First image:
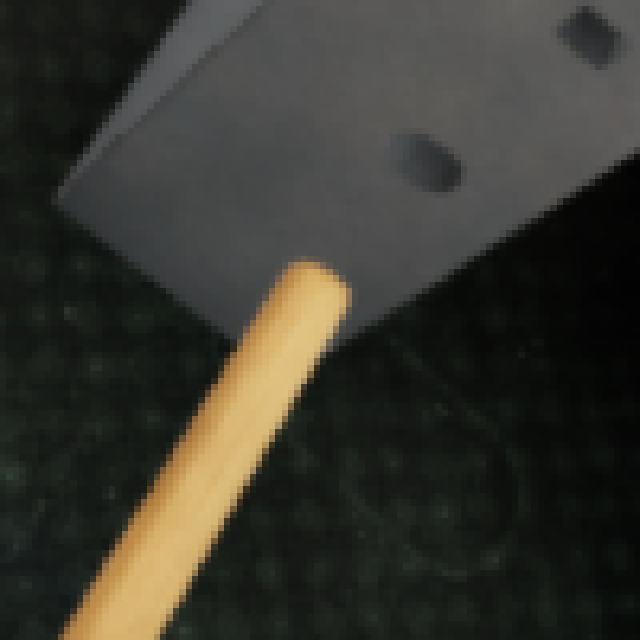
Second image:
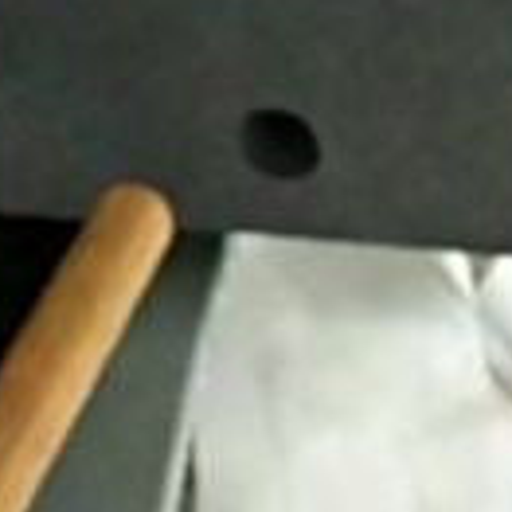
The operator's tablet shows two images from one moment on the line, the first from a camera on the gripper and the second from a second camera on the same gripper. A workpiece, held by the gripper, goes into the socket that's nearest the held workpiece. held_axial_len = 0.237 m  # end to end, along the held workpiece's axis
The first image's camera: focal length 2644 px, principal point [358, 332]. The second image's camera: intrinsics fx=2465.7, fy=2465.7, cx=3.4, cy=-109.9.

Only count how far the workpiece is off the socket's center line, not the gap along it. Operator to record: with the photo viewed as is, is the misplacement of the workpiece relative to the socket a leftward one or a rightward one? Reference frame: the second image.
Leftward

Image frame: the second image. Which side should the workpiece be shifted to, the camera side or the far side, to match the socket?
The camera side, 3.6 mm.

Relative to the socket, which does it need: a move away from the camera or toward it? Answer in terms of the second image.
toward

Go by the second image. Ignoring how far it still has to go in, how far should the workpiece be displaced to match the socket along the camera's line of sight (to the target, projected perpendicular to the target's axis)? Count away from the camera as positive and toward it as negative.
-3.6 mm
